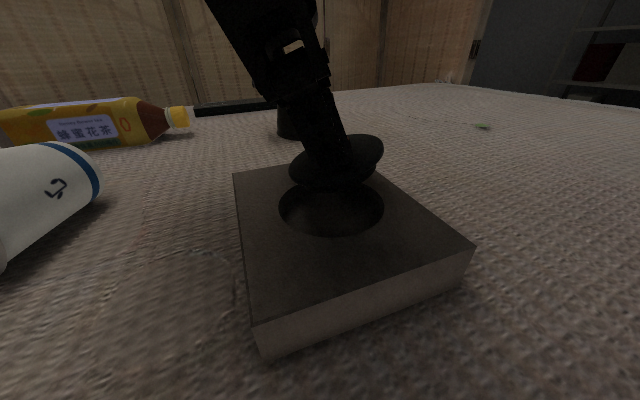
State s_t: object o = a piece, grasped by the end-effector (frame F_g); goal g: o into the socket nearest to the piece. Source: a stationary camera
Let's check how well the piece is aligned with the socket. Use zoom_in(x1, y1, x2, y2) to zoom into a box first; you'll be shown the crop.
zoom_in(260, 90, 440, 270)
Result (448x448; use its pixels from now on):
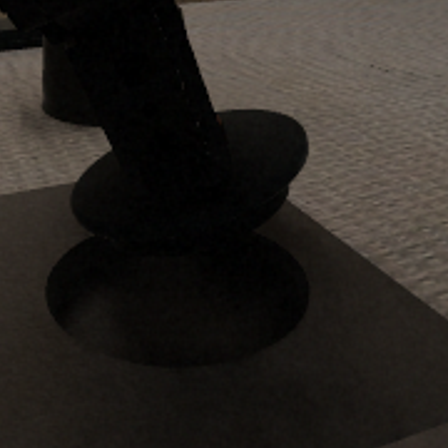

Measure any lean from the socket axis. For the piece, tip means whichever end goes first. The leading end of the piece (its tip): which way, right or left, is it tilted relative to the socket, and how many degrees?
Right, 16°

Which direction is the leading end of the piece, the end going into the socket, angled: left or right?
right

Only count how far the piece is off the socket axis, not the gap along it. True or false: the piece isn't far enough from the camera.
False

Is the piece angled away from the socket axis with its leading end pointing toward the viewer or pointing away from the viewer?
Away

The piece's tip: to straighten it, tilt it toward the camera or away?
Toward, by 2°.
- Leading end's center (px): (195, 203)
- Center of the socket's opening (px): (176, 278)
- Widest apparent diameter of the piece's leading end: 189 px
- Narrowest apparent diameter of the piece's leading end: 87 px
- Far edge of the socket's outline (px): (178, 218)
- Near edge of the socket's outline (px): (173, 367)
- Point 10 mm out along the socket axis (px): (176, 243)
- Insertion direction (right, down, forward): [0.03, 0.84, 0.55]
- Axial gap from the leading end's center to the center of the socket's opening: 10.1 mm
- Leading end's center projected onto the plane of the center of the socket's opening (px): (194, 237)
